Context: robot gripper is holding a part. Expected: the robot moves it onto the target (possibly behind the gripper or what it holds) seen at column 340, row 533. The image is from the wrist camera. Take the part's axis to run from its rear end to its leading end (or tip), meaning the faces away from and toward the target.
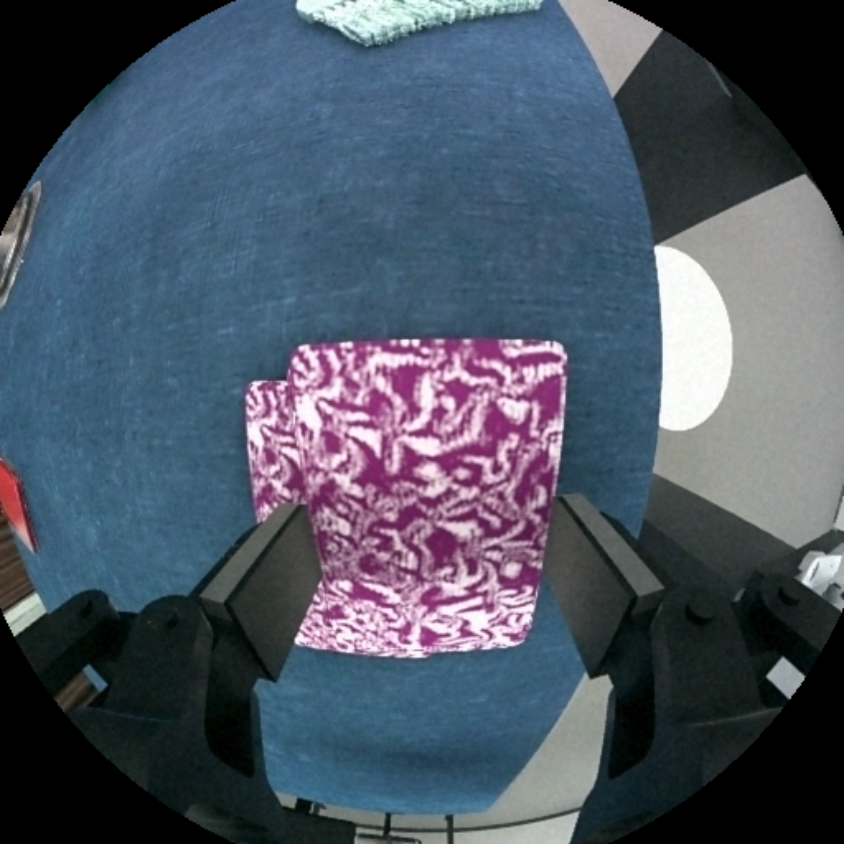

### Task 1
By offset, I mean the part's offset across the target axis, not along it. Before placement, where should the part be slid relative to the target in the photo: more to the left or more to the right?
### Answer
It should be slid more to the left.
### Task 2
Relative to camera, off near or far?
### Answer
Near
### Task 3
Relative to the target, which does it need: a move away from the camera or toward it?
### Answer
away
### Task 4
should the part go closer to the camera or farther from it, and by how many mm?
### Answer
farther from the camera, 16 mm
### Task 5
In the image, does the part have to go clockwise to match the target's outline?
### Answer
Yes.
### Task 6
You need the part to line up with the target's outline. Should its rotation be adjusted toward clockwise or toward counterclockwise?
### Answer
It should be adjusted toward clockwise.
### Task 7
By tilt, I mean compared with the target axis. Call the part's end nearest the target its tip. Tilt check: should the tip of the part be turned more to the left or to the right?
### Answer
right
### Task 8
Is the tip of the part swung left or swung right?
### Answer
It's swung left.
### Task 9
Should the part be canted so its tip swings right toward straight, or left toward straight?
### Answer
Right
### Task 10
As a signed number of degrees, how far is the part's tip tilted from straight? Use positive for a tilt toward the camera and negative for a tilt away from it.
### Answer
+5°
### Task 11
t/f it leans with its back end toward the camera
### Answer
false
